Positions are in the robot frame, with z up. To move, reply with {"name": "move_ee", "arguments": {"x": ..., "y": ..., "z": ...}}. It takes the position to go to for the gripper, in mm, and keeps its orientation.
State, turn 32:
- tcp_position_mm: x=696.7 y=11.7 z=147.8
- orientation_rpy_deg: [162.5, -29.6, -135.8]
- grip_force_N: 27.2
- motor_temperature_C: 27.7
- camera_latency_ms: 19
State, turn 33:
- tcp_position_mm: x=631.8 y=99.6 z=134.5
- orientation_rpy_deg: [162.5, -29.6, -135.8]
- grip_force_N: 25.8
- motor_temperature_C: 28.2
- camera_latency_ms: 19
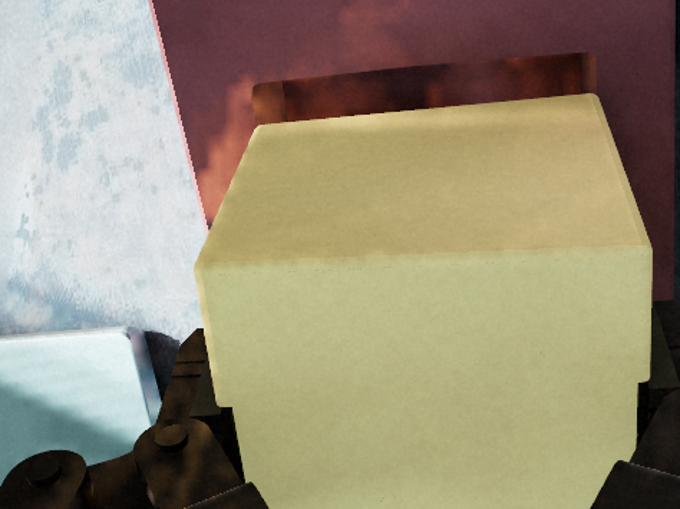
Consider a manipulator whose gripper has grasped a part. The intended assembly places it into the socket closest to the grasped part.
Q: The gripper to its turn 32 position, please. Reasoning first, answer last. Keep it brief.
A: Now at x=631.8 y=99.6 z=134.5
Move by x=64.9 y=-87.9 z=13.3
x: 631.8 + 64.9 = 696.7
y: 99.6 - 87.9 = 11.7
z: 134.5 + 13.3 = 147.8
Answer: {"name": "move_ee", "arguments": {"x": 696.7, "y": 11.7, "z": 147.8}}
